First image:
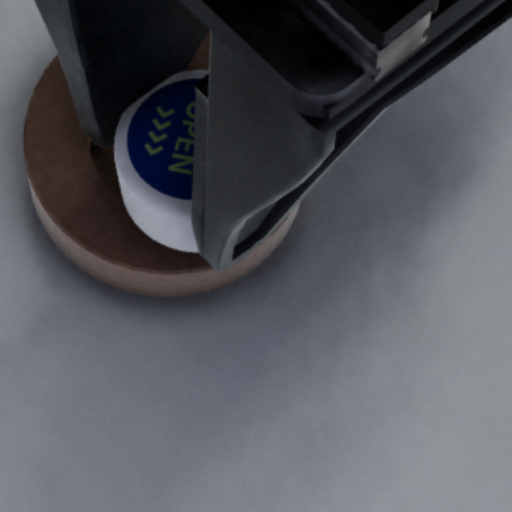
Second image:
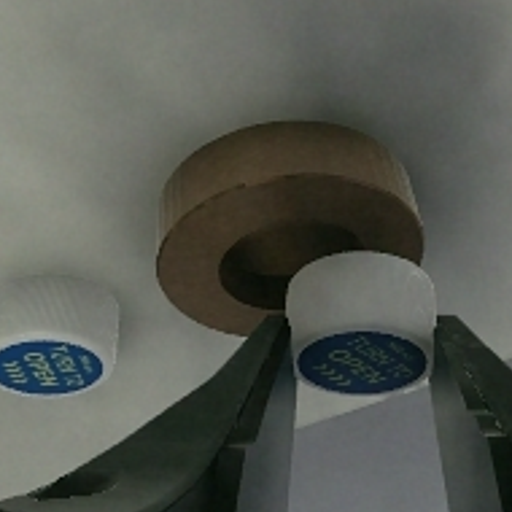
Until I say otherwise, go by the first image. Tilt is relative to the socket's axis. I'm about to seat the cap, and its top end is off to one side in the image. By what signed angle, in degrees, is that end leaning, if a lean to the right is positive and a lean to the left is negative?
-6°
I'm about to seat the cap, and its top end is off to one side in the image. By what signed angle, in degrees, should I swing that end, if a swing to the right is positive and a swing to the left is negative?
6°
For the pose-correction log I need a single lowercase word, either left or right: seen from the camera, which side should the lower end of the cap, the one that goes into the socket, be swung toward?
left
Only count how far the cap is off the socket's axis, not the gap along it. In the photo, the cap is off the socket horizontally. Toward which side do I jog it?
The left side
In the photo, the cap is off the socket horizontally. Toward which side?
The right side
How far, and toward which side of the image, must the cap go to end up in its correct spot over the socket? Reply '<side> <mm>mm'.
left 6.9mm
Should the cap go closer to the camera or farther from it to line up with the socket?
Farther
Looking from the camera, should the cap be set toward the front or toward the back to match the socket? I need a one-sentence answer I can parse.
It should be set toward the back.
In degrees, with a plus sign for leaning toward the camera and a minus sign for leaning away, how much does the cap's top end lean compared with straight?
-6°
